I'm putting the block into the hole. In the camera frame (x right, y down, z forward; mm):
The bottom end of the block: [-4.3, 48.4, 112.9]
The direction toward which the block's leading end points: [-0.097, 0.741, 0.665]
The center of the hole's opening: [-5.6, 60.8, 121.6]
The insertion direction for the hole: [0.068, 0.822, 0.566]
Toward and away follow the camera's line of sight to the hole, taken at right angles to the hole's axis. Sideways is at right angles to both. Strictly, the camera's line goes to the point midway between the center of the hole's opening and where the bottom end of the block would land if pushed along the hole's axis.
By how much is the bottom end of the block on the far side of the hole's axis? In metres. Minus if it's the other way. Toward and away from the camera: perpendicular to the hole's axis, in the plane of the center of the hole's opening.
-0.0005
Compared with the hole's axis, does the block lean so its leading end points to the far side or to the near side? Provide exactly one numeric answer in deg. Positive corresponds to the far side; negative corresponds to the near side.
+9
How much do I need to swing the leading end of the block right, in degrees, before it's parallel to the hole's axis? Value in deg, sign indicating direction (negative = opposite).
+8
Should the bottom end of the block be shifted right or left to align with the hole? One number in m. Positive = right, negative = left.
-0.0023
